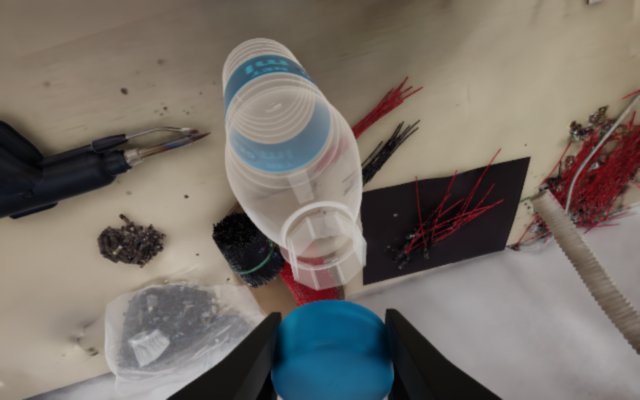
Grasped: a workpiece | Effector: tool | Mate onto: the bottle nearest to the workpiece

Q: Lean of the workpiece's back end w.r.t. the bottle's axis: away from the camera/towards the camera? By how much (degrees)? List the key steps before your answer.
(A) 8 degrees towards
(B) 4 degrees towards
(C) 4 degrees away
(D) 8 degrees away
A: Leading end at x=332, y=339
10 mm back along its center line: x=332, y=370
If it were straight, that would be at x=341, y=370
The difference has a component of 2.7 px towards the camera
At about 1.96 px/mm, that's 2.7 / 1.96 = 1.4 mm
Its back end leans asin(1.4 / 10) = 8° that way, so its leading end points away from the camera
Answer: A
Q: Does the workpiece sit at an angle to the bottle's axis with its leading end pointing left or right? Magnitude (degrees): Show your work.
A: Leading end at x=332, y=339
10 mm back along its center line: x=332, y=370
If it were straight, that would be at x=341, y=370
The difference has a component of 8.6 px left
At about 3.72 px/mm, that's 8.6 / 3.72 = 2.3 mm
Its back end leans asin(2.3 / 10) = 13° that way, so its leading end points right
Answer: right, 13 degrees
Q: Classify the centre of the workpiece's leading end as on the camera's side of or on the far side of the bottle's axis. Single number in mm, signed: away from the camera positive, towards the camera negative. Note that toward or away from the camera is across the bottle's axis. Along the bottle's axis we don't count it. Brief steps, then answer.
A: Leading end at x=332, y=339, bottle at x=330, y=262
Gap along the axis ≈ 23.4 mm
Pushed straight on, it lands at x=314, y=281
Its miss has a component of 12.6 px away from the camera
Scale that way ≈ 2.03 px/mm
Offset = 12.6 / 2.03 = 6.2 mm
Answer: 6.2
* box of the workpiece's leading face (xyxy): [276, 298, 388, 374]
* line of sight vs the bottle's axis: 46 degrees
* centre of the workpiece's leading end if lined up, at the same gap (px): x=351, y=318
